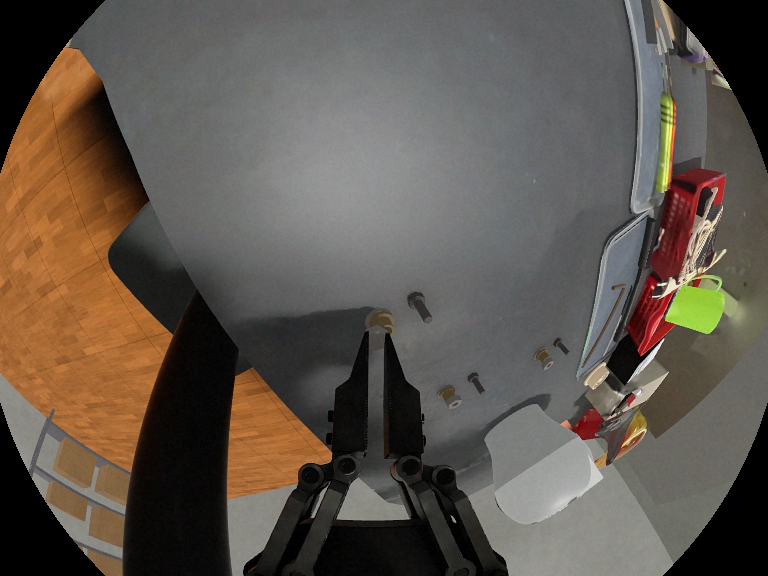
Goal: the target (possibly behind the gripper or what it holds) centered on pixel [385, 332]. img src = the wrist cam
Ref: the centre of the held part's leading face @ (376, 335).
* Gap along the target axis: 3 mm
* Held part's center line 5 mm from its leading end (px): (376, 341)
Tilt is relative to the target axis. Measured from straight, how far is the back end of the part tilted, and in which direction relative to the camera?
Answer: 8.1°, toward the camera
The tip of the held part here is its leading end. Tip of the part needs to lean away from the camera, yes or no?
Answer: No
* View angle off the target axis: 44.9 degrees
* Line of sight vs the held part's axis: 38.4 degrees
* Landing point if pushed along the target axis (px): (374, 331)
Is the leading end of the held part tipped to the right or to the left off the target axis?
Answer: Right
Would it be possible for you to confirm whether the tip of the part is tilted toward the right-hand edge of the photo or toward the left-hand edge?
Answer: It is tilted toward the right-hand edge.
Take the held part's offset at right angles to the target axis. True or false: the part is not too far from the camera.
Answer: True
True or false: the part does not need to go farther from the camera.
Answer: False
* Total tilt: 13.9 degrees
